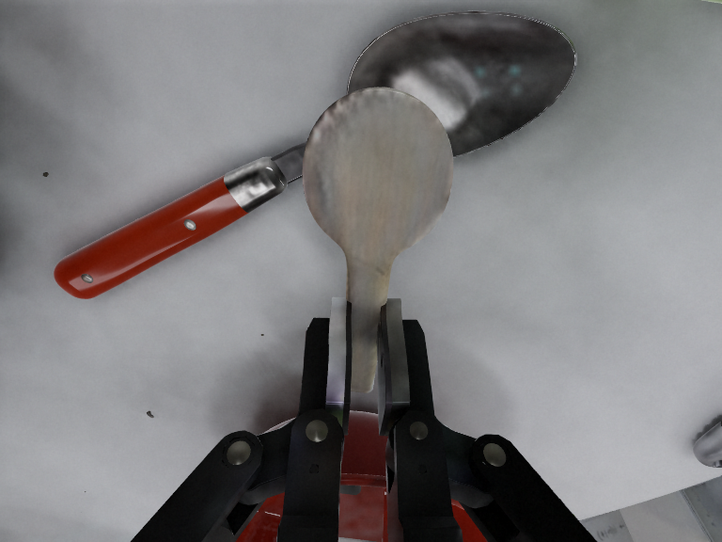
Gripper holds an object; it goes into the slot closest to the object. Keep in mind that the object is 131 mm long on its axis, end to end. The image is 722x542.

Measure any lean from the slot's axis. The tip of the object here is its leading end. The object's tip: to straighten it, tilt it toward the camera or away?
Toward, by 13°.
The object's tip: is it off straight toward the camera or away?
Away, by 13°.
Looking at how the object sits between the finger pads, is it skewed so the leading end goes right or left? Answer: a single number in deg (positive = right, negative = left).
0
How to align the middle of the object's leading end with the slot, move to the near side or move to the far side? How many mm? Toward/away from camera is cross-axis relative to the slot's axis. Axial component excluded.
Near side, 9.2 mm
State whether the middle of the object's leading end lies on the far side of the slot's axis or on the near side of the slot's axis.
Far side
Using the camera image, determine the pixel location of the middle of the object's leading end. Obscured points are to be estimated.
(356, 387)
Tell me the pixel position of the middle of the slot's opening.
(346, 487)
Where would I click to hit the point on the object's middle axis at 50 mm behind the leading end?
(363, 322)
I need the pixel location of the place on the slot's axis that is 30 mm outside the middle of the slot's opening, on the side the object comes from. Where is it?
(349, 455)
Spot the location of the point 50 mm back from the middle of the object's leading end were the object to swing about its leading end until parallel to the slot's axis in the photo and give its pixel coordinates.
(365, 298)
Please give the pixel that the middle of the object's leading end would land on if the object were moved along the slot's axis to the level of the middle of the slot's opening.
(348, 469)
